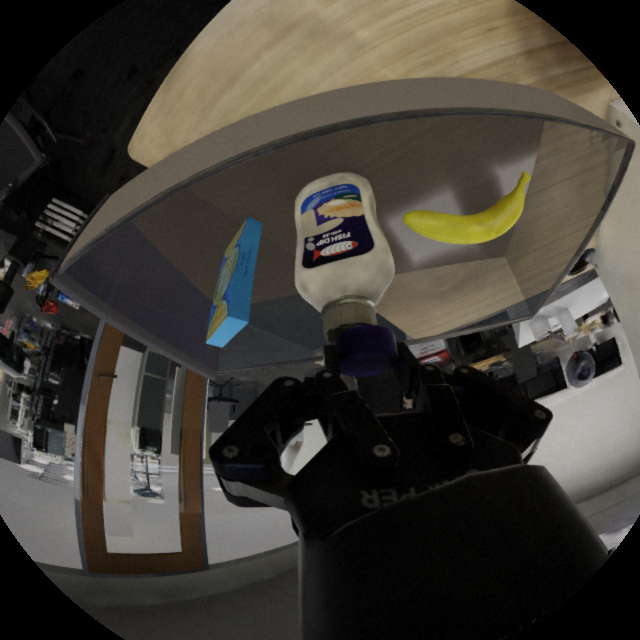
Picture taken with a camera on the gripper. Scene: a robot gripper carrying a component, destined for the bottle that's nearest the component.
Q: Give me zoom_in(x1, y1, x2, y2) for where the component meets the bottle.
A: zoom_in(300, 260, 440, 400)
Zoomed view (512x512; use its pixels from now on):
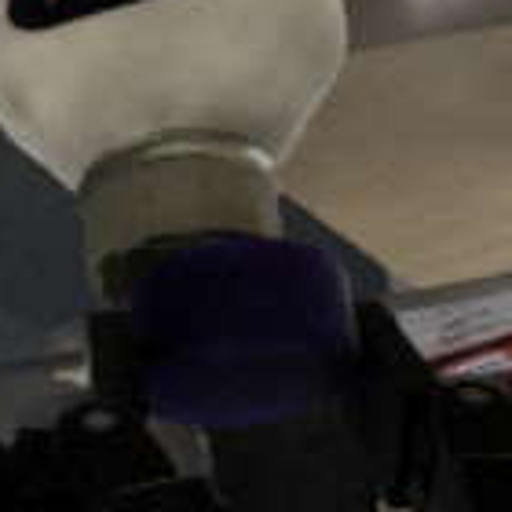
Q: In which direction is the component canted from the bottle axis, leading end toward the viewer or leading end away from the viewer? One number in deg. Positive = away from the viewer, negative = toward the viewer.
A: 4
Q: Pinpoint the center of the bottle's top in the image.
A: (189, 276)
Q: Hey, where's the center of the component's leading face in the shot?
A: (234, 296)
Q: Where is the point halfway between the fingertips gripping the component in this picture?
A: (232, 352)
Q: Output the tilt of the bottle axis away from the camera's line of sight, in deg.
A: 66°
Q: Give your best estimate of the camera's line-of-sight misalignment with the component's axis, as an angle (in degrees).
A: 63°
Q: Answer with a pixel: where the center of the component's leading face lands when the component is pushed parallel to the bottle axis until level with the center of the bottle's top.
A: (230, 271)
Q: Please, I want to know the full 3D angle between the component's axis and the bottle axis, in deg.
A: 4°
